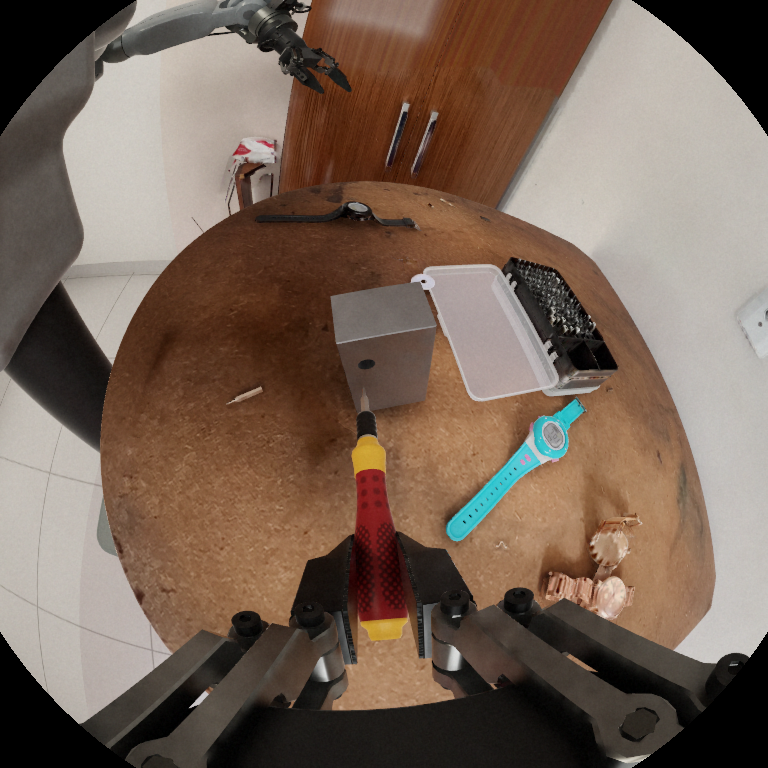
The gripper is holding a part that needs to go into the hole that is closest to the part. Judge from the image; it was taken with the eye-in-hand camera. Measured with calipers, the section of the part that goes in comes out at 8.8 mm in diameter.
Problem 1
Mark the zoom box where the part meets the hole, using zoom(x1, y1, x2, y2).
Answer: zoom(300, 340, 420, 460)
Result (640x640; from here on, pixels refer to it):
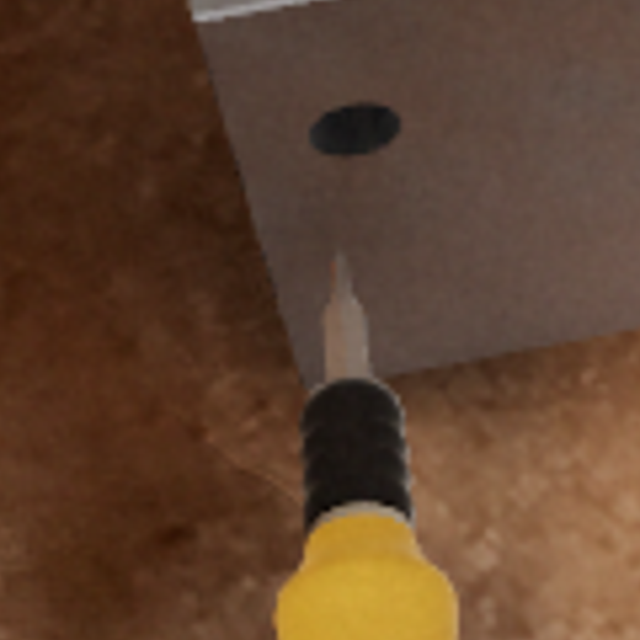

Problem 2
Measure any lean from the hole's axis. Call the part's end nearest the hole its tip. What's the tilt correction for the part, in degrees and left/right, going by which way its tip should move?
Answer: 4° left

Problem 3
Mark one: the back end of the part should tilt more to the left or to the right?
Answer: right

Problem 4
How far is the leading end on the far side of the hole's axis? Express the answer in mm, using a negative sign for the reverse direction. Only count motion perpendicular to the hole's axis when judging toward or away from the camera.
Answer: 3.2

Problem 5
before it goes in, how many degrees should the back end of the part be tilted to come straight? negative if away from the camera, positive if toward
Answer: -16°

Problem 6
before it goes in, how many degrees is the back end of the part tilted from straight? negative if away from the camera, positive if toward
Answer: +16°
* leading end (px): [339, 252]
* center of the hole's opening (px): [355, 130]
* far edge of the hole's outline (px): [359, 155]
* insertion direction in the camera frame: [-0.18, -0.86, 0.48]
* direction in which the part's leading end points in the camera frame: [-0.10, -0.70, 0.70]
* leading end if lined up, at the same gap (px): [374, 231]
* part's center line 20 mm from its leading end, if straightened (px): [371, 430]
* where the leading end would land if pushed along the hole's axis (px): [322, 153]
